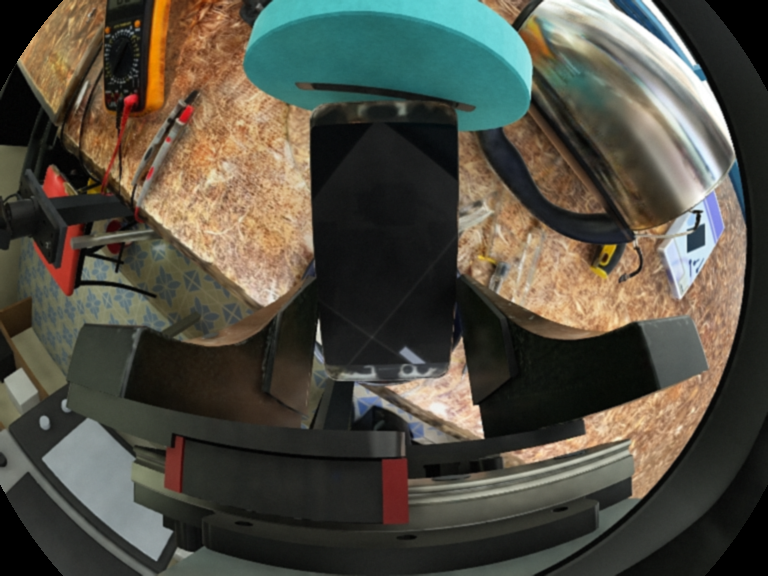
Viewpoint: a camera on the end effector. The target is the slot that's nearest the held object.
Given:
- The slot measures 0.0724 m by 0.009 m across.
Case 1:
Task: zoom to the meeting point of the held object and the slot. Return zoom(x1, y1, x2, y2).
zoom(230, 0, 690, 460)
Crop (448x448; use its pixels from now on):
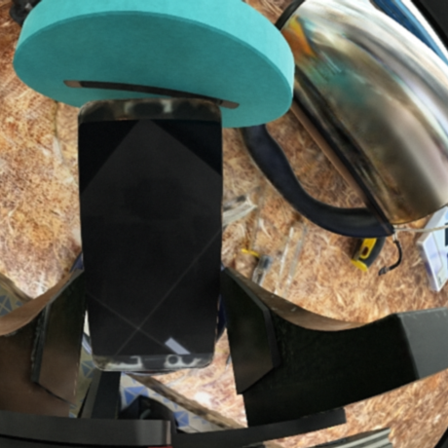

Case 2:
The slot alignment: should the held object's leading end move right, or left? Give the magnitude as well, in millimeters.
Left, 0.2 mm

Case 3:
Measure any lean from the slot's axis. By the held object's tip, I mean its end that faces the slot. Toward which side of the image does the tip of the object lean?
Left

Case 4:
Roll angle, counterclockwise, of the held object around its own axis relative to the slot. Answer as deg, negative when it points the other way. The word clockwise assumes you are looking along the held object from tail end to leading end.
-1

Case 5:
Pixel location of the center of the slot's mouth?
(150, 90)

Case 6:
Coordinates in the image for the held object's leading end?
(149, 99)

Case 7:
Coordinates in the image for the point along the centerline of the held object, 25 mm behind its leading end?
(150, 146)

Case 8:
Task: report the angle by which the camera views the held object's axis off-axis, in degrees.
71°

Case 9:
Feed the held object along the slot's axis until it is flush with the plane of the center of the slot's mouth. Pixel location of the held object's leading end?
(151, 90)
